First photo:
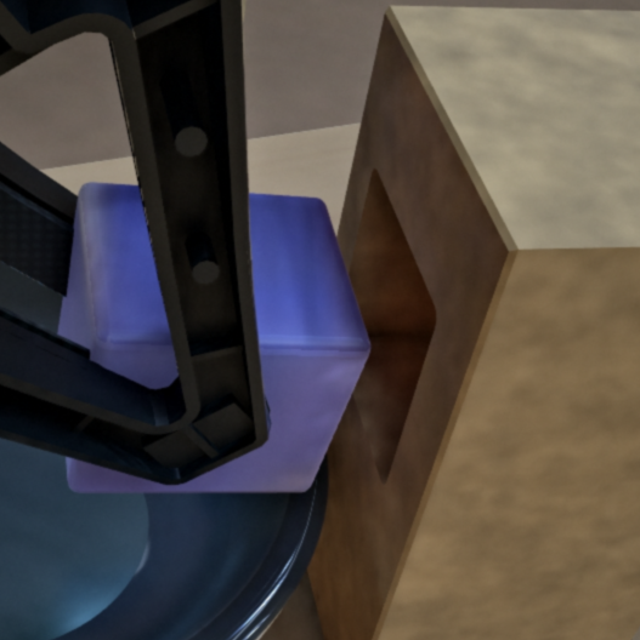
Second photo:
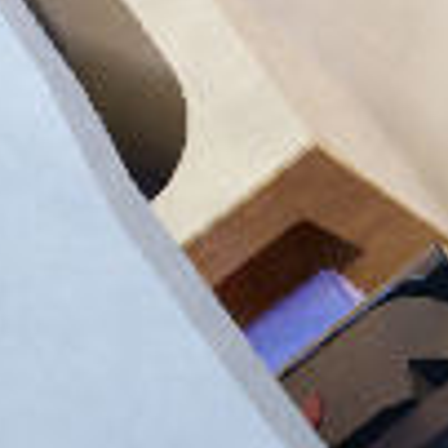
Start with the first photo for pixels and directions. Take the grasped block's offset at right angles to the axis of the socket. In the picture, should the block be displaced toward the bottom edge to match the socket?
No

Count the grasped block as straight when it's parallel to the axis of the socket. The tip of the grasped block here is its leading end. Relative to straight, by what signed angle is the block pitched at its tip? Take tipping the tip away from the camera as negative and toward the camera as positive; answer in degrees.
-4°

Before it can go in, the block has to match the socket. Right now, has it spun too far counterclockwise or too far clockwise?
clockwise

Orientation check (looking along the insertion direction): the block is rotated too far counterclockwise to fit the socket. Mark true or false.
False

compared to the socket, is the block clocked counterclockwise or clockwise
clockwise

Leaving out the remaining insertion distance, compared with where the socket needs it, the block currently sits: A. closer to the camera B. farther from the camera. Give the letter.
B

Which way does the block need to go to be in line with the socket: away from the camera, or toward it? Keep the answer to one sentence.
It needs to go toward the camera.

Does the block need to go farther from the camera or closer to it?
Closer to the camera, by 5.3 mm.

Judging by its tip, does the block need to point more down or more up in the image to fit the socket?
up
